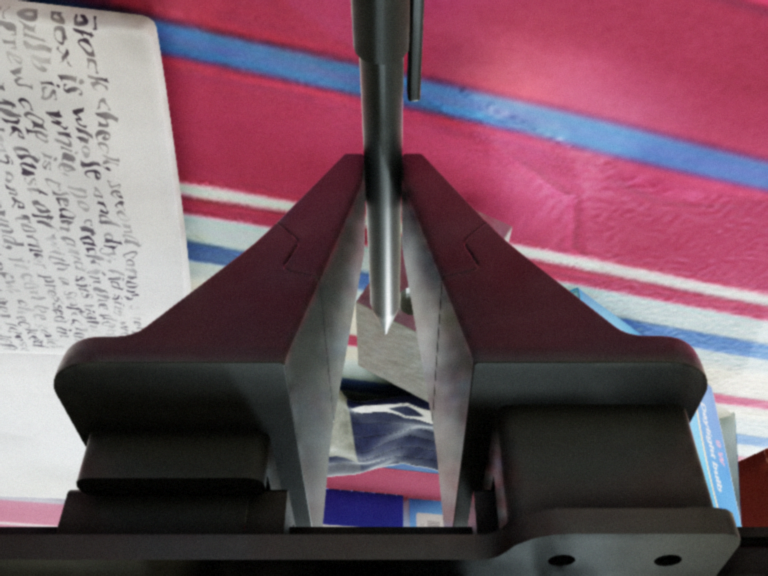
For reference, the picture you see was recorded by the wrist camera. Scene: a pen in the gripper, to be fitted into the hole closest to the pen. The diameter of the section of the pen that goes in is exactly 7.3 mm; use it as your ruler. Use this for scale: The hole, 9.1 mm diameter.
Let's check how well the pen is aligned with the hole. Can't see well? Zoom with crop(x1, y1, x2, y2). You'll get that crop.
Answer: crop(290, 260, 470, 440)
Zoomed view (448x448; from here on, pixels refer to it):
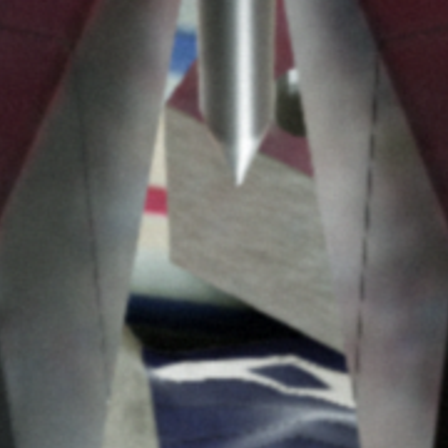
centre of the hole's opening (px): [308, 102]
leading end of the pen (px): [238, 181]
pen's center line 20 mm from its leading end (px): [236, 87]
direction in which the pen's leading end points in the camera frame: [0.01, 0.52, 0.86]
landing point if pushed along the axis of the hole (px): [238, 183]
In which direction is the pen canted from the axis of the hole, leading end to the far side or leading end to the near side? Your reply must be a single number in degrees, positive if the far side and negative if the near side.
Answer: 0.9
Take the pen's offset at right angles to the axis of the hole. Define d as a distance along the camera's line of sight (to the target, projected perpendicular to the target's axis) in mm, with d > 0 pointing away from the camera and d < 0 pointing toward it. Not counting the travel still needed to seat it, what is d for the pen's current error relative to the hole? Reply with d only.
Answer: -10.7
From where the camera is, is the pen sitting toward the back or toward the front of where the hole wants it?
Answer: front
